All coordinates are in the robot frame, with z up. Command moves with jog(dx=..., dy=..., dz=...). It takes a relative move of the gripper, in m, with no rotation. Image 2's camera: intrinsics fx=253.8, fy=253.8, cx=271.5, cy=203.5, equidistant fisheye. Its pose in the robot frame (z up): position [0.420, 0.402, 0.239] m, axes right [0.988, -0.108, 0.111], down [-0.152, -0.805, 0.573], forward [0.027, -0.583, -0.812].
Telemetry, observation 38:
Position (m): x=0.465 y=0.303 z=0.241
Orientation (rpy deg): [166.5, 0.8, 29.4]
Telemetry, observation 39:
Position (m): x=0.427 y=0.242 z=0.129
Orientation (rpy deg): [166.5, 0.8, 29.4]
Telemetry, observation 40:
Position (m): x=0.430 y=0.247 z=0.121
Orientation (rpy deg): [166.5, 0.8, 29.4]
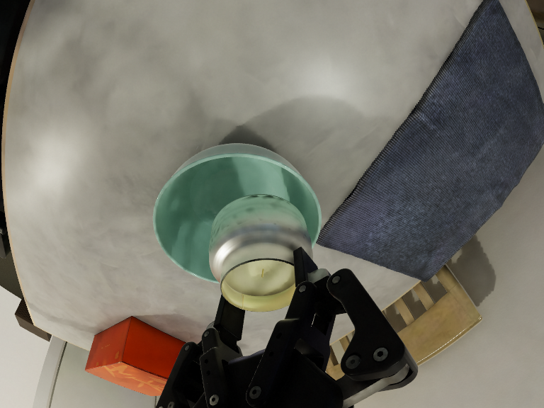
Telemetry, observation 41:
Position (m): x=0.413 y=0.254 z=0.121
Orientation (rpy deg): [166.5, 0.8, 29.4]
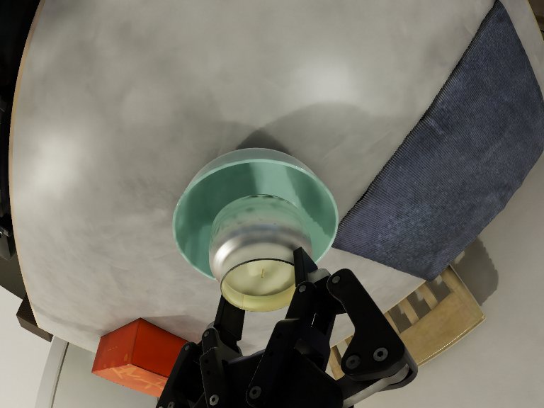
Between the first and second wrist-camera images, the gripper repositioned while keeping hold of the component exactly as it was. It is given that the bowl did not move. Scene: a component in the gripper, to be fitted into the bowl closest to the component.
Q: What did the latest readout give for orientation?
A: [166.5, 0.8, 29.4]

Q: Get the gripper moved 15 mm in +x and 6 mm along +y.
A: jog(dx=0.015, dy=0.006, dz=0.000)
